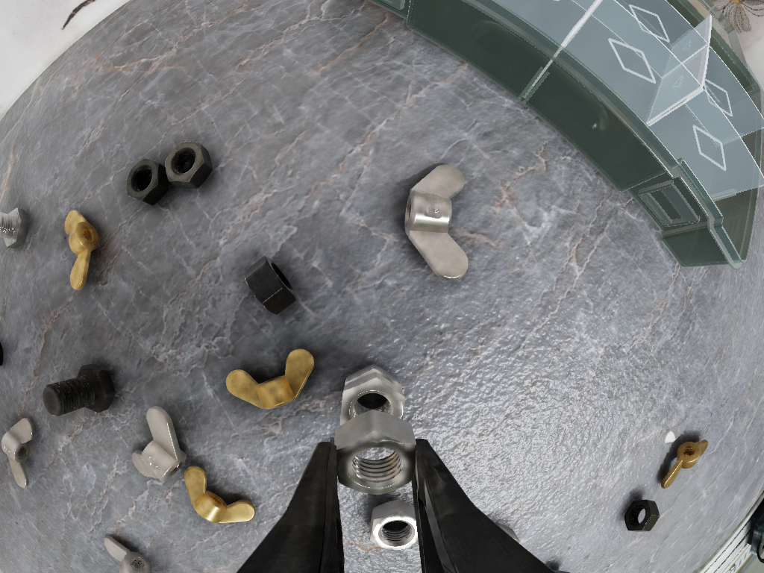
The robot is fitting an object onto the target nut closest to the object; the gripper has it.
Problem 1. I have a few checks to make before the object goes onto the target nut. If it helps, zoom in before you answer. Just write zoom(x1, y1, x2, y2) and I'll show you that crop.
zoom(300, 350, 460, 510)
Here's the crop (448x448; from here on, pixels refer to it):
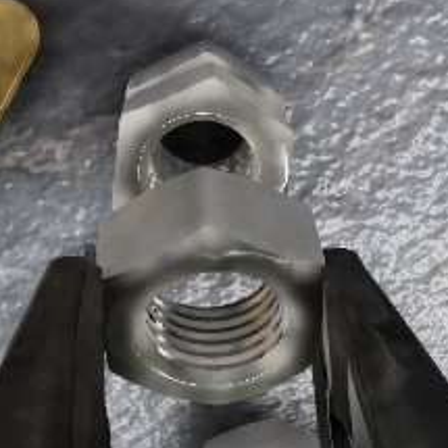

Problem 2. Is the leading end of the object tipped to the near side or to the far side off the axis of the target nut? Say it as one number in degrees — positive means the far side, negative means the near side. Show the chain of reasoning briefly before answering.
If it were straight, the object would be seen about 23° from end-on
It's seen about 40° from end-on
Its rear end leans 40 - 23 = 17° to the far side, so its leading end points to the near side
Answer: -17

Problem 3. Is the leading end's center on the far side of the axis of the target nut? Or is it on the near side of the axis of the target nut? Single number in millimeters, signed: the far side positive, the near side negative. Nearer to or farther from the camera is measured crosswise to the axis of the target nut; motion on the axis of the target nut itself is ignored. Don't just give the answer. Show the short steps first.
Leading end at (208, 254), target nut at (201, 174)
Gap along the axis ≈ 20.7 mm
Pushed straight on, it lands at (204, 195)
Its miss has a component of 21.6 px to the far side
Scale that way ≈ 6.92 px/mm
Offset = 21.6 / 6.92 = 3.1 mm
Answer: +3.1

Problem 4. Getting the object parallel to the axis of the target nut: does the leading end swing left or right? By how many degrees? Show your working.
Leading end at (208, 254)
10 mm back along its center line: (213, 312)
If it were straight, that would be at (210, 290)
The difference has a component of 1.3 px right
At about 9.57 px/mm, that's 1.3 / 9.57 = 0.1 mm
Its rear end leans asin(0.1 / 10) = 1° that way, so its leading end points left
Answer: right, 1°
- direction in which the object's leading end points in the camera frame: [-0.07, -0.24, 0.97]
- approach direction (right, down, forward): [-0.05, 0.05, 1.00]
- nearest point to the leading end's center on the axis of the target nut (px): (204, 230)
